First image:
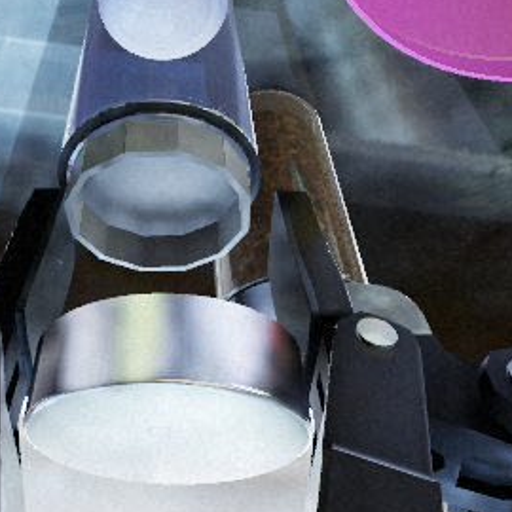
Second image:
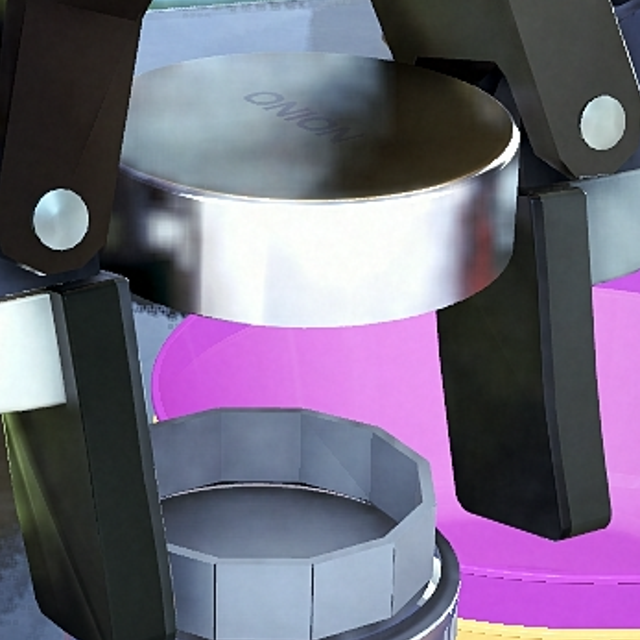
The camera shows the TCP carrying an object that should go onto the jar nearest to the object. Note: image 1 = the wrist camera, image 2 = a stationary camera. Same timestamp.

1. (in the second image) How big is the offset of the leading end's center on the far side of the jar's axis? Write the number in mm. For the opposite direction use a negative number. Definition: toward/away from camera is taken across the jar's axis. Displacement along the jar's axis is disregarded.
-1.6
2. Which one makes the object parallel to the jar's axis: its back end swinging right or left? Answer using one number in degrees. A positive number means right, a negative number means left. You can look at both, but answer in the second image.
0
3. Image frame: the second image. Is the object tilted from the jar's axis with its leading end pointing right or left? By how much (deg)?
0°
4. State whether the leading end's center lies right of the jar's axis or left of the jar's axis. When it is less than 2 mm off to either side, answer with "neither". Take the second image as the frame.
Right
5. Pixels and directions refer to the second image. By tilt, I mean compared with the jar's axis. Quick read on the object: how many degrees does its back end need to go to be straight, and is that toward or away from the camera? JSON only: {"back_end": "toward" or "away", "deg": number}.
{"back_end": "away", "deg": 2}
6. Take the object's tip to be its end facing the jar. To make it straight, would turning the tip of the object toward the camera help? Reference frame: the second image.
Yes
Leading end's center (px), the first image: [168, 361]
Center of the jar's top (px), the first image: [157, 217]
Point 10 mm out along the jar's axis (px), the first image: [156, 259]
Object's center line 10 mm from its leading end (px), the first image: [166, 425]
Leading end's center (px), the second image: [297, 237]
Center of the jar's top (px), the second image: [262, 481]
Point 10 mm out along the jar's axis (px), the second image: [263, 395]
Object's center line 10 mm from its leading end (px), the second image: [299, 143]
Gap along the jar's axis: 28.5 mm
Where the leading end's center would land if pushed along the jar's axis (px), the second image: [293, 488]
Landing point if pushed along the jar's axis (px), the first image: [168, 227]
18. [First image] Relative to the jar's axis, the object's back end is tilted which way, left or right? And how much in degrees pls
Left, 1°
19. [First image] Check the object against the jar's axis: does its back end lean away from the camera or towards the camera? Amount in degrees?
Away, 2°
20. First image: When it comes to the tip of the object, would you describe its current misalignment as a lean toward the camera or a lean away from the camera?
Toward
